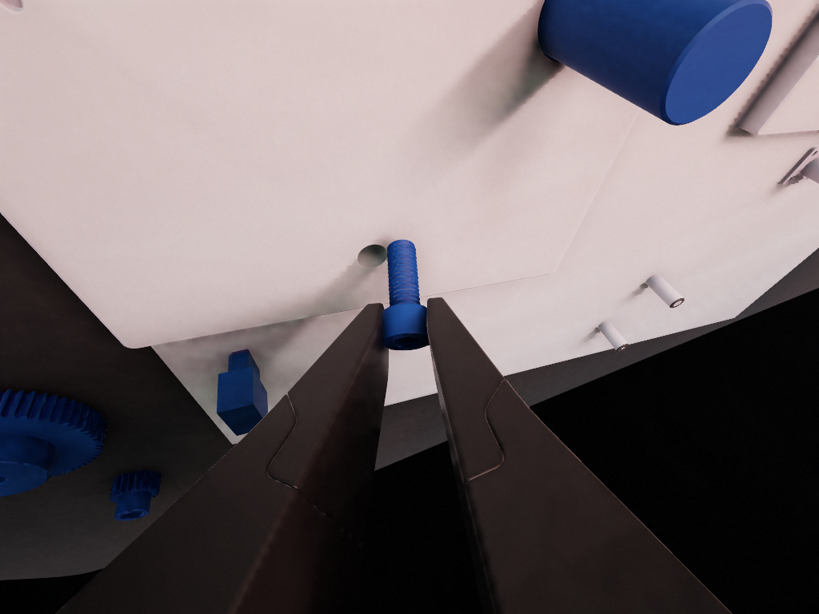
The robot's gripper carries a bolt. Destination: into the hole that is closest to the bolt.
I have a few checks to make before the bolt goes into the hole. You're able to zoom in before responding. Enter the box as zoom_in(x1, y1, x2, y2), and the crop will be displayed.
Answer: zoom_in(320, 140, 530, 350)
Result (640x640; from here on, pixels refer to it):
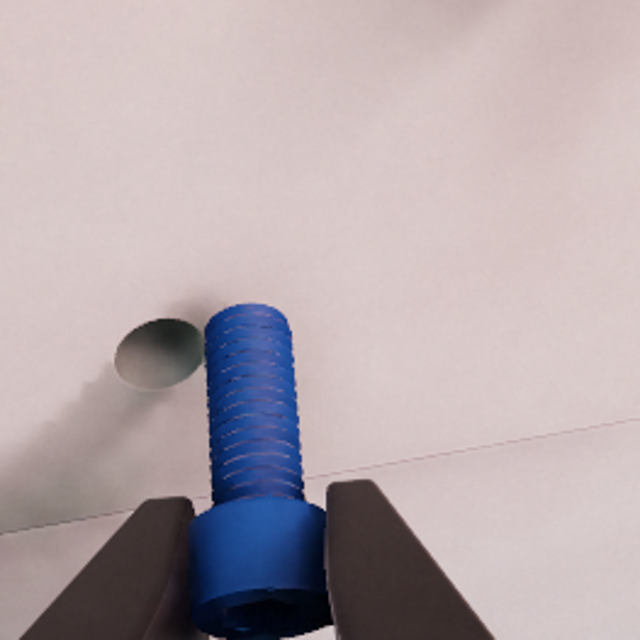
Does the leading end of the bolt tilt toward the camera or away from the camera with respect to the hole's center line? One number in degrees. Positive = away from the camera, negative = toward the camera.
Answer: -11
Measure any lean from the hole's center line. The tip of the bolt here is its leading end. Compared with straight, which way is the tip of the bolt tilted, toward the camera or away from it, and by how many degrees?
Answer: Toward the camera, 11°
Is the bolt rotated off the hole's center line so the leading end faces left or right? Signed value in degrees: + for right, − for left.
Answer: 16
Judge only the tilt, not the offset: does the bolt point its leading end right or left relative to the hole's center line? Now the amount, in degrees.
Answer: Right, 16°
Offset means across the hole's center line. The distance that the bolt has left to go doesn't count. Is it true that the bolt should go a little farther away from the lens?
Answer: Yes
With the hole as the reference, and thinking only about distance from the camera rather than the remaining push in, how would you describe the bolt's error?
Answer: Closer to the camera than the target
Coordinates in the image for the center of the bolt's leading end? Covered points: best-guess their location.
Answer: (247,329)
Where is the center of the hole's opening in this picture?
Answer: (160,356)
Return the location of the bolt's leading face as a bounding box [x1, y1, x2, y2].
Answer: [203, 302, 291, 354]
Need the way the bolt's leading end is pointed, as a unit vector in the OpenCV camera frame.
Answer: [-0.06, -0.90, 0.43]
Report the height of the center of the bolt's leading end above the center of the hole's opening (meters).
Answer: 0.006 m
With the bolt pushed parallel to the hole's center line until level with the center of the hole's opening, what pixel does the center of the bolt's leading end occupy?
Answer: (230,291)
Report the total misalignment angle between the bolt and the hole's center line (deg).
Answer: 19°
